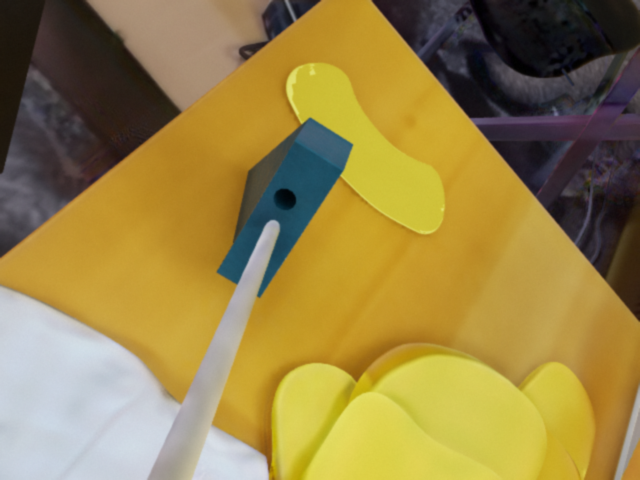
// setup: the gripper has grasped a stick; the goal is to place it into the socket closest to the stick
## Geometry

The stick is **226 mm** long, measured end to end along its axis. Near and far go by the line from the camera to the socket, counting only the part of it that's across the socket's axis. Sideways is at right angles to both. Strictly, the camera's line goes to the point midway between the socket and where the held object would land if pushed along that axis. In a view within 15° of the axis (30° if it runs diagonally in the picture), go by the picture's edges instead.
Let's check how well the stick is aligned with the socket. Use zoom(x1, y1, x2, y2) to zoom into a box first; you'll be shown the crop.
zoom(220, 140, 340, 260)
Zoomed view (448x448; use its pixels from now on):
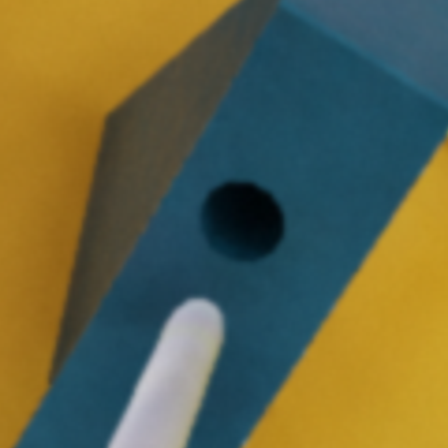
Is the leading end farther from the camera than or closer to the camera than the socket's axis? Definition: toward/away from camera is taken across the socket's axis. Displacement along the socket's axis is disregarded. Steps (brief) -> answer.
Leading end at (201, 315), socket at (241, 221)
Gap along the axis ≈ 1.9 mm
Pushed straight in, it lands at (206, 306)
Its miss has a component of 91.0 px farther from the camera
Scale that way ≈ 10.27 px/mm
Offset = 91.0 / 10.27 = 8.9 mm
=> Farther
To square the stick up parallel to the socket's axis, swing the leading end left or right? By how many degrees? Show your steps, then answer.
Leading end at (201, 315)
10 mm back along its center line: (181, 365)
If it were straight, that would be at (175, 364)
The difference has a component of 5.9 px right
At about 12.01 px/mm, that's 5.9 / 12.01 = 0.5 mm
Its rear end leans asin(0.5 / 10) = 3° that way, so its leading end points left
=> Right, 3°
